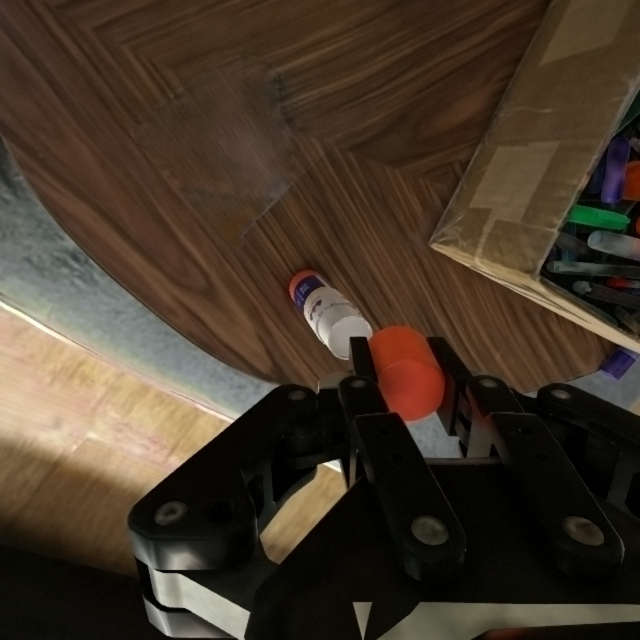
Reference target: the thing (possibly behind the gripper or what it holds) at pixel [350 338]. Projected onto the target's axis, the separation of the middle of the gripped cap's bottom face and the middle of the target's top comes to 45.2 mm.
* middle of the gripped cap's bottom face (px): [395, 355]
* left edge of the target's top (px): [327, 340]
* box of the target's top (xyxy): [327, 316, 372, 359]
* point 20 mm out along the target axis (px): [364, 354]
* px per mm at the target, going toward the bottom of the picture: 1.8
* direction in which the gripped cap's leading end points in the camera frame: [-0.03, -0.42, 0.91]
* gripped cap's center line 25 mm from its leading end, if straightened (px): [425, 385]
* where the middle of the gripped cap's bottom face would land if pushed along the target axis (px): [357, 318]
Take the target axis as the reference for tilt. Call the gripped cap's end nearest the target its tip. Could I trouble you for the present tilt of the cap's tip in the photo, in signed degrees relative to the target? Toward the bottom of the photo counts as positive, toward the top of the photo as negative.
-5°
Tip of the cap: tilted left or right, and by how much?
Right by 13°
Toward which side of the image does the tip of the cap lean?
Right
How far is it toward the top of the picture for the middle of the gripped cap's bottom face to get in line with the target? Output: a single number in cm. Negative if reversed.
-1.0
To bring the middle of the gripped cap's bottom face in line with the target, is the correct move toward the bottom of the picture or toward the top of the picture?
down
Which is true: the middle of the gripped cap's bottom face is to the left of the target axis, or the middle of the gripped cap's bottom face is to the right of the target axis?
right
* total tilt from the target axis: 14°
